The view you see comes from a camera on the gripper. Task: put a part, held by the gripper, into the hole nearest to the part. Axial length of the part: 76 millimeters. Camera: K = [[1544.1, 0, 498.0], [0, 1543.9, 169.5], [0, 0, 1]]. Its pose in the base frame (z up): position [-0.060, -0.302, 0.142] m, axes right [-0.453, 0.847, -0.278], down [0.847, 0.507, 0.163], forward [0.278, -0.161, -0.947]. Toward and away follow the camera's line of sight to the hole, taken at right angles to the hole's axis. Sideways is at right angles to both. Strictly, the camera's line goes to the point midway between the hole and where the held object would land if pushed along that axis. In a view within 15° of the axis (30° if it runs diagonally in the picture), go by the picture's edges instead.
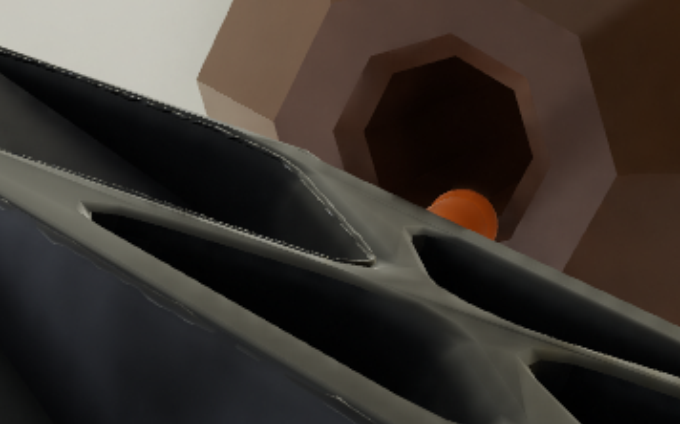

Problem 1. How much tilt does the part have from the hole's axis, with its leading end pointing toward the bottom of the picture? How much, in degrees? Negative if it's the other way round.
0
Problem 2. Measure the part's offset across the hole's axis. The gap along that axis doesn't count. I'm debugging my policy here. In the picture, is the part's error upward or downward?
Downward
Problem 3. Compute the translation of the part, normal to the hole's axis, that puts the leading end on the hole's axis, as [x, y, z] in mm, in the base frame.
[-2.8, -4.2, 0.0]
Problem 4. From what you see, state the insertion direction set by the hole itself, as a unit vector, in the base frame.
[0.00, 0.00, -1.00]
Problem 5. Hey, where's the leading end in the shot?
(472, 218)
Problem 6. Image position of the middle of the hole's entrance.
(440, 147)
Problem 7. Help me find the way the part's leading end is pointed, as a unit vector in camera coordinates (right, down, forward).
[0.28, -0.16, 0.95]
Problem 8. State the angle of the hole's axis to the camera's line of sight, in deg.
20°
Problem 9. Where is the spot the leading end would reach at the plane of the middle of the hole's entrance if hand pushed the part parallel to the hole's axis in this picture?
(475, 216)
